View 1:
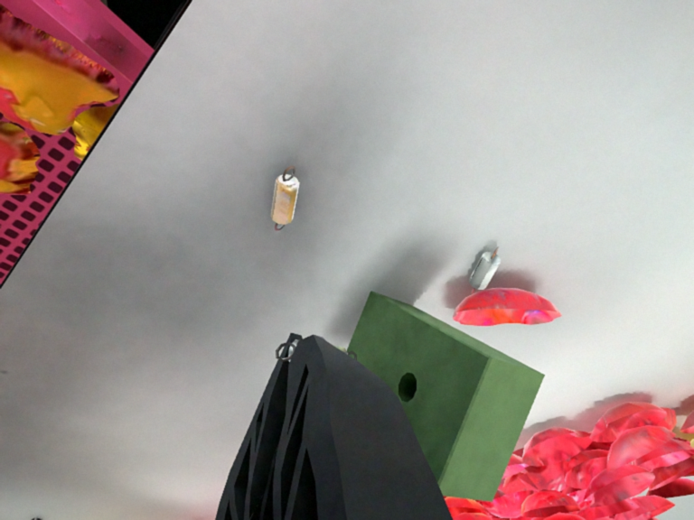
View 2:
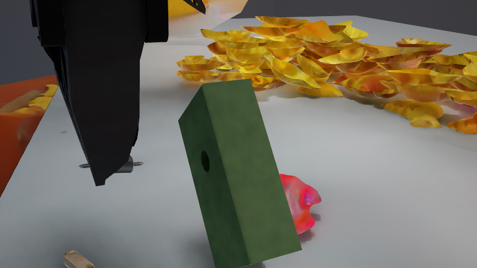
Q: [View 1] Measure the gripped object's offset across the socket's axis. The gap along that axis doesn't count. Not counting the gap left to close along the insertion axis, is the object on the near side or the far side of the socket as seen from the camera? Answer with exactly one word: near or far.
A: near
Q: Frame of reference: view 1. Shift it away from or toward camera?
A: Away
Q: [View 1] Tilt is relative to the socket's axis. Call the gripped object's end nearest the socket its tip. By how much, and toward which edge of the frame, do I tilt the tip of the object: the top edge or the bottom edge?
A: 6° toward the bottom edge
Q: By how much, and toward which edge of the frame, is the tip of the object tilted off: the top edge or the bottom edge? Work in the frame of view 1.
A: 6° toward the top edge
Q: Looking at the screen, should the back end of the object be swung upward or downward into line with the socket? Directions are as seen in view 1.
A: upward
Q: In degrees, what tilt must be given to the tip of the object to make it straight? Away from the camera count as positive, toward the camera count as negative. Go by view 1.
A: -5°
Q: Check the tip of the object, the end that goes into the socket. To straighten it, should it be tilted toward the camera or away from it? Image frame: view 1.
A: Toward the camera
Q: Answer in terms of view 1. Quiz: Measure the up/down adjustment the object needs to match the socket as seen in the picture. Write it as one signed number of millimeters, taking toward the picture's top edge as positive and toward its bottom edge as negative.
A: -3.7 mm
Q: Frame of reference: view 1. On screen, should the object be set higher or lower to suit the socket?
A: lower
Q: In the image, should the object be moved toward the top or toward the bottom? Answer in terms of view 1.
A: Bottom
